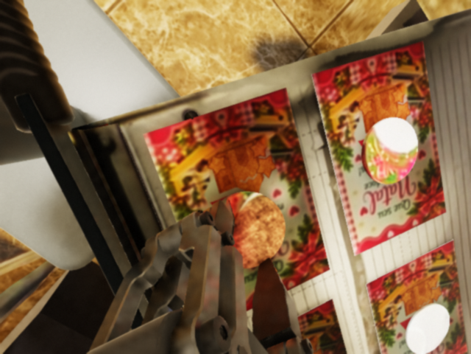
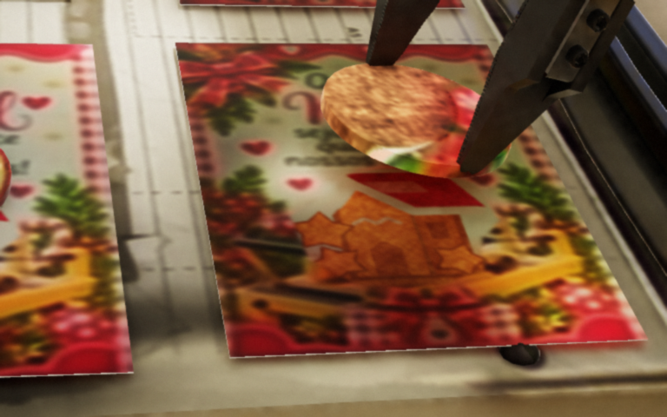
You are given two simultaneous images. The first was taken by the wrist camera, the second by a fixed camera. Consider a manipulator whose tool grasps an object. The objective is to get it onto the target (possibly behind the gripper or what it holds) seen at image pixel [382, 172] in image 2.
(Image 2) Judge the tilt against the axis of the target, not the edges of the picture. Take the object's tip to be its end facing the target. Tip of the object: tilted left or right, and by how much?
Left by 7°

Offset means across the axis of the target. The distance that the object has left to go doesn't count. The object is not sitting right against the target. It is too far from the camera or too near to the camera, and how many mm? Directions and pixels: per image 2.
Too far from the camera, by 8.5 mm.

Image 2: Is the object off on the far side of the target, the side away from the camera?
Yes

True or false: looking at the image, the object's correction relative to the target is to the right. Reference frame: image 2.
False

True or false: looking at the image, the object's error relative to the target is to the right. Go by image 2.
True

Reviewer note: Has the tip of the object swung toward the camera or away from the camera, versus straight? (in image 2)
The tip has swung 3° toward the camera.
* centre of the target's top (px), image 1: (249, 211)
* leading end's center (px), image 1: (245, 229)
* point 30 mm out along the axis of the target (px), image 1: (265, 225)
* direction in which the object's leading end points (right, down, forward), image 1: [-0.13, -0.20, 0.97]
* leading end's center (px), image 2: (414, 124)
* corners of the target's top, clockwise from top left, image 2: (173, 39), (487, 44), (652, 344), (228, 356)
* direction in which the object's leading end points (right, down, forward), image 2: [-0.24, 0.82, 0.52]
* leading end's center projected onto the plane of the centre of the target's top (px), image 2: (408, 159)
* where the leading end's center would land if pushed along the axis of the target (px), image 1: (240, 223)
